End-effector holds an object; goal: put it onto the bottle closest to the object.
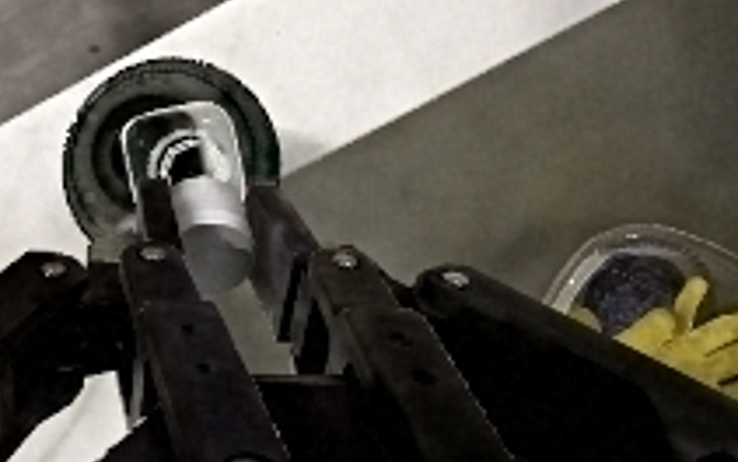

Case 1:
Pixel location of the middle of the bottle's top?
(194, 172)

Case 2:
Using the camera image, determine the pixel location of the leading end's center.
(198, 212)

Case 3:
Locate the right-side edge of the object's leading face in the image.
(243, 212)

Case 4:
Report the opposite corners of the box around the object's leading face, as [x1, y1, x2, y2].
[153, 175, 243, 247]

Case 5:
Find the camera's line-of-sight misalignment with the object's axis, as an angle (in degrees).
39

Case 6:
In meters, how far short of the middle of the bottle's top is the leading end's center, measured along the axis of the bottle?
Can't tell exactly from nearly end-on: roughly 0.0100 to 0.0310 m. A side view would settle it.

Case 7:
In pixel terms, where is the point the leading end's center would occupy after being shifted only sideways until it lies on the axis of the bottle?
(202, 177)

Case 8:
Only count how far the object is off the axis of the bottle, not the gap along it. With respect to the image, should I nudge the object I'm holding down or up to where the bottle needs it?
up

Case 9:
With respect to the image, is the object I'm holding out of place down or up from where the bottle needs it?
down

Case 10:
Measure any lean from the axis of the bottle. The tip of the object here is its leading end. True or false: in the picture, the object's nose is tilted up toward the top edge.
True

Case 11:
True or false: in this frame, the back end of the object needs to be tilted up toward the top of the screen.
True
